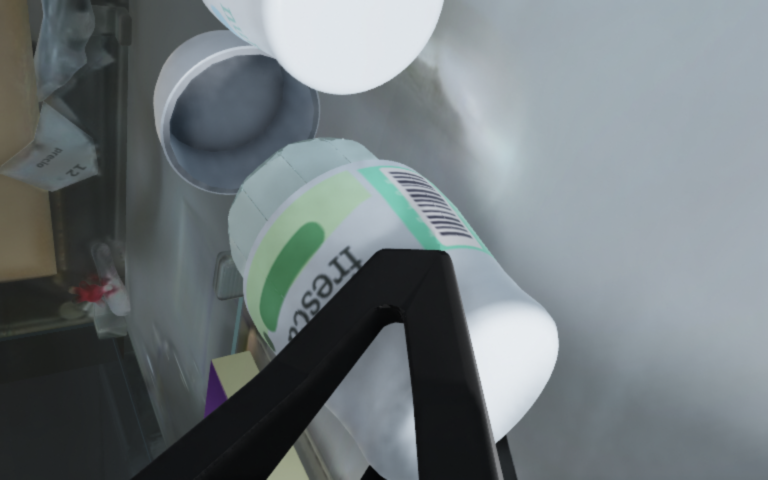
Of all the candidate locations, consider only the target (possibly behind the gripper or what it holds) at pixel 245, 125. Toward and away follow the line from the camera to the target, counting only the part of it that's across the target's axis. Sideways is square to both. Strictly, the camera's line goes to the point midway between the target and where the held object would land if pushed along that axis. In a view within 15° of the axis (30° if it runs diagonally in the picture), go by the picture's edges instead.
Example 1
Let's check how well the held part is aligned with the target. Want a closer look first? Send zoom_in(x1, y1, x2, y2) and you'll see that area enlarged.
zoom_in(170, 0, 530, 360)
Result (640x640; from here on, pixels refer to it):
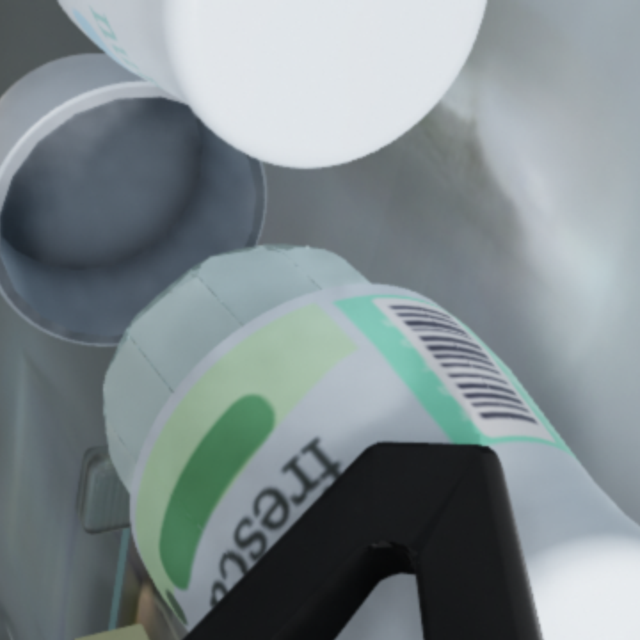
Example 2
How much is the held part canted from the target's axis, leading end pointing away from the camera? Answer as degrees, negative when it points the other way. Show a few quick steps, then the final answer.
If it were straight, the held part would be seen about 44° from end-on
It's seen about 43° from end-on
Its back end leans 44 - 43 = 1° closer to the camera, so its leading end points farther from the camera
Answer: +1
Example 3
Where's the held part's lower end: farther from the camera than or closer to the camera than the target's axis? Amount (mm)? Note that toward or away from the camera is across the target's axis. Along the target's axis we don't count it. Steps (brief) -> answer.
Leading end at (245, 377), target at (133, 223)
Gap along the axis ≈ 52.5 mm
Pushed straight in, it lands at (127, 214)
Its miss has a component of 11.6 px closer to the camera
Scale that way ≈ 4.73 px/mm
Offset = 11.6 / 4.73 = 2.5 mm
Answer: closer, 2.5 mm
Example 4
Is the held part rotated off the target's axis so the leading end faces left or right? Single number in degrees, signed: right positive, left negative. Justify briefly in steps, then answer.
Leading end at (245, 377)
20 mm back along its center line: (310, 452)
If it were straight, that would be at (303, 458)
The difference has a component of 8.8 px right
At about 7.19 px/mm, that's 8.8 / 7.19 = 1.2 mm
Its back end leans asin(1.2 / 20) = 3° that way, so its leading end points left
Answer: -3
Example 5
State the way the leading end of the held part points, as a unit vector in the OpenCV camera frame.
[-0.53, -0.55, 0.65]
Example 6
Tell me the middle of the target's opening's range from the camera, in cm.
21.7 cm
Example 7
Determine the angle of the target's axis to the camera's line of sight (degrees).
35 degrees
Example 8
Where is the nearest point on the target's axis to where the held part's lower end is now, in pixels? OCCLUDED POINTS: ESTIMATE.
(252, 387)
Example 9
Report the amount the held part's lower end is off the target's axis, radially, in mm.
2.4 mm
